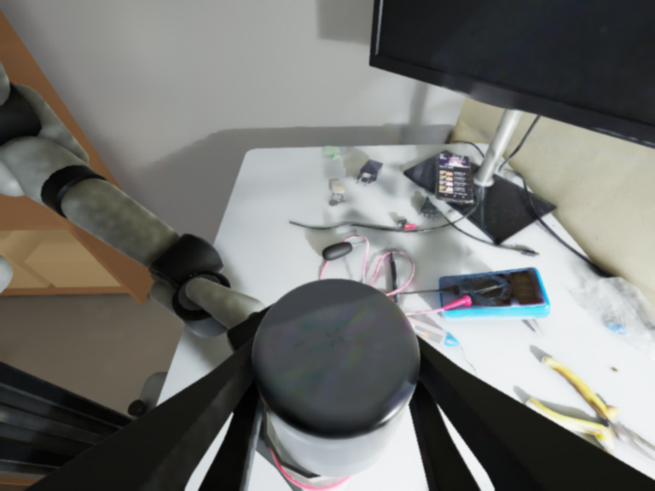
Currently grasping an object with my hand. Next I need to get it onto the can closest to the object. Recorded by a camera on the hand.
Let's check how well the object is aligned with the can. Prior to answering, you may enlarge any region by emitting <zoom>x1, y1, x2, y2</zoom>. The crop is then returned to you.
<zoom>220, 241, 470, 491</zoom>
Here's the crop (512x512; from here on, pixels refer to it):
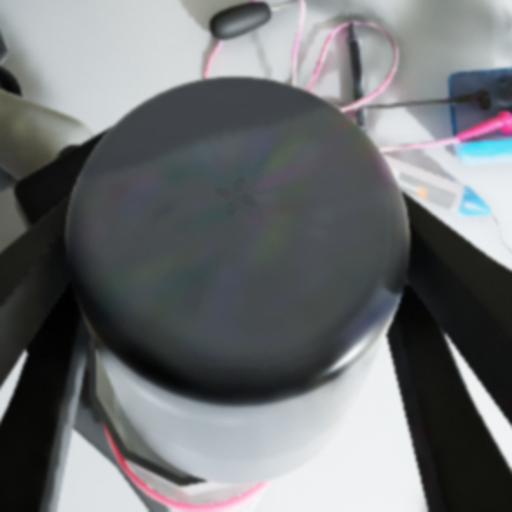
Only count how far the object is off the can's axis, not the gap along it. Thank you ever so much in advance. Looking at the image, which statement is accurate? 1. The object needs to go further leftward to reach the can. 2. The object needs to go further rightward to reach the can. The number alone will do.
1
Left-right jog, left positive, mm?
8.2 mm
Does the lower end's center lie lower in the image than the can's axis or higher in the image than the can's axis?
higher
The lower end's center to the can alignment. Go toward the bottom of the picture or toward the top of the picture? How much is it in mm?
down, 2.8 mm
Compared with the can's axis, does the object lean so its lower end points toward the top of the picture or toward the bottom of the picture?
down
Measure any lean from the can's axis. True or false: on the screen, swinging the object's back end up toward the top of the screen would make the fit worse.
True
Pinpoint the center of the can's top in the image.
[197, 342]
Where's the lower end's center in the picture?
[235, 321]
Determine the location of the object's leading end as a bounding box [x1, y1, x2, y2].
[107, 203, 364, 484]
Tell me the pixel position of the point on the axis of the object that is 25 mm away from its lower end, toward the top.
[235, 269]
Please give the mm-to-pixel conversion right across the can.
4.6
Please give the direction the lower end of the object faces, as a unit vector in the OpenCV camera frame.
[0.02, 0.74, 0.67]
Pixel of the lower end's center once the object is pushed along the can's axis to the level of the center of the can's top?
[235, 327]
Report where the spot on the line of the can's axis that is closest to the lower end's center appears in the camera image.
[196, 335]
